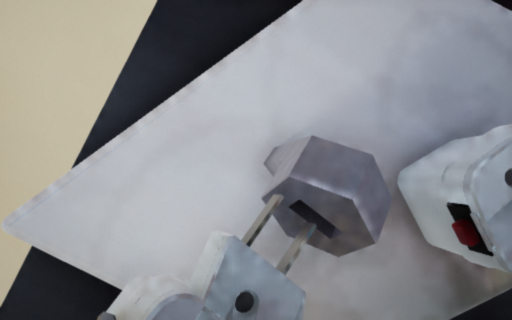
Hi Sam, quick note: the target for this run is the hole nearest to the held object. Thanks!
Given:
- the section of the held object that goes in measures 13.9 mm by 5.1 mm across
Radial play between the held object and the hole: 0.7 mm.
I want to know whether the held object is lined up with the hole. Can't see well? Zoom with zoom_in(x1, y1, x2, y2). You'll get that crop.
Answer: zoom_in(190, 110, 400, 320)
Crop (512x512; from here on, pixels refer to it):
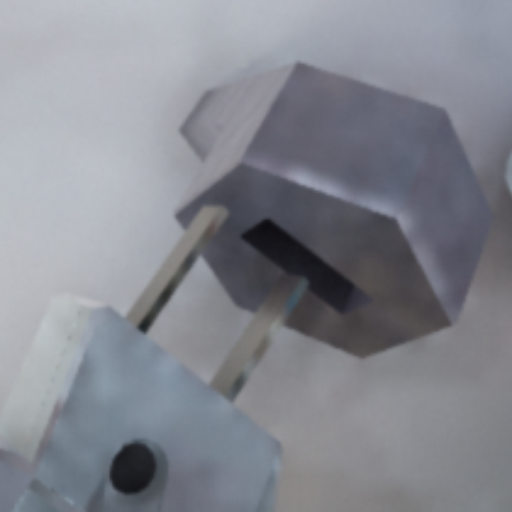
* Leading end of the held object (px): (256, 243)
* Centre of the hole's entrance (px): (306, 267)
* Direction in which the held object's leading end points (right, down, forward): [0.57, -0.76, 0.30]
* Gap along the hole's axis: 1.5 mm
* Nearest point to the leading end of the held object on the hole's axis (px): (301, 278)
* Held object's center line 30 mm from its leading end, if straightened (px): (128, 483)
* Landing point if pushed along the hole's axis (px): (262, 233)
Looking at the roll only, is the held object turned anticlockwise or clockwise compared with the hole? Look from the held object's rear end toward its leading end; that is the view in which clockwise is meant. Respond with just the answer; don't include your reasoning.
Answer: Clockwise
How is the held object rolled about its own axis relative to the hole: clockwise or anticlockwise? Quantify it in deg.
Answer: Clockwise, 10°
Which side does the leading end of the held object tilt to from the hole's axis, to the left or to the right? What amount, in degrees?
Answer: Right, 6°
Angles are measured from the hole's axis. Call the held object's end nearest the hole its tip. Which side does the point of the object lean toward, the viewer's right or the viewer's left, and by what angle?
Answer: The viewer's right, 6°
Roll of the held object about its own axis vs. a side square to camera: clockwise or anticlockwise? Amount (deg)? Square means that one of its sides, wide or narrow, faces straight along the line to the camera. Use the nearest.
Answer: Clockwise, 24°
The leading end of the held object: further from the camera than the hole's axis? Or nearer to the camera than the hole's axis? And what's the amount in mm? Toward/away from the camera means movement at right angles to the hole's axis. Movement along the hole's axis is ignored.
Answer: Nearer, 2.1 mm
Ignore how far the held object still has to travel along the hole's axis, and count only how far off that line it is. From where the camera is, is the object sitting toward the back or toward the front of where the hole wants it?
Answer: front
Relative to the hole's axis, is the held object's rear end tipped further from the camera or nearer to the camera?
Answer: Further
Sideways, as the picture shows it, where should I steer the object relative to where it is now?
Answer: Further right
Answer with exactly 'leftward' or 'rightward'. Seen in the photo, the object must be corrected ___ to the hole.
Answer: rightward
